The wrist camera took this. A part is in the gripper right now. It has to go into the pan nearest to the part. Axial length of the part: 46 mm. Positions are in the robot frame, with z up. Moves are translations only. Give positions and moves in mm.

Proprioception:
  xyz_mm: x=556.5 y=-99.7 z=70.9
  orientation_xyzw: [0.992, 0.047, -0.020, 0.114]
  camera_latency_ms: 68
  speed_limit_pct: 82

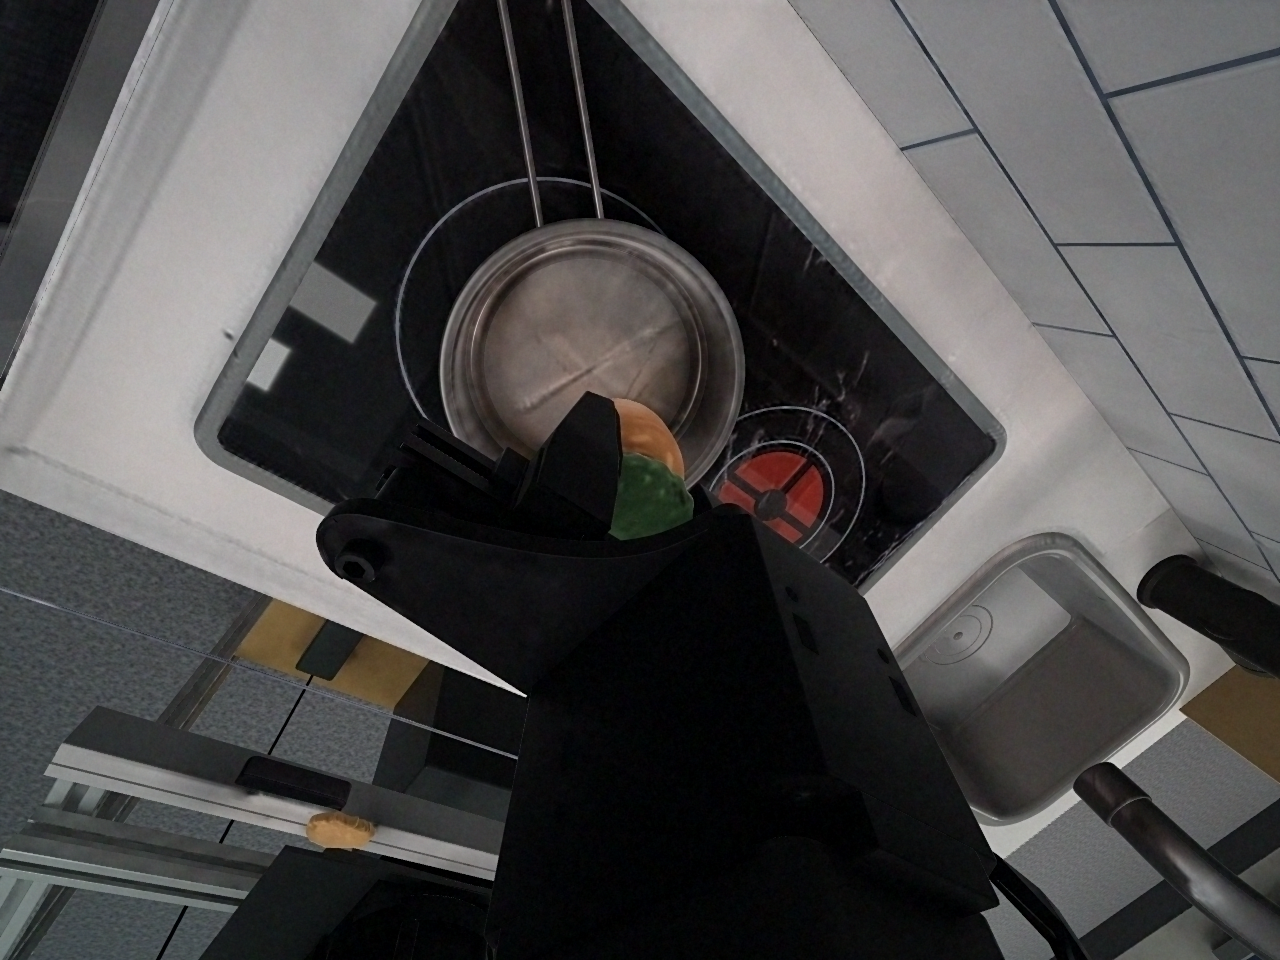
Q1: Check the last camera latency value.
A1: 68 ms
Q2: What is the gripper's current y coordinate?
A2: -99.7 mm
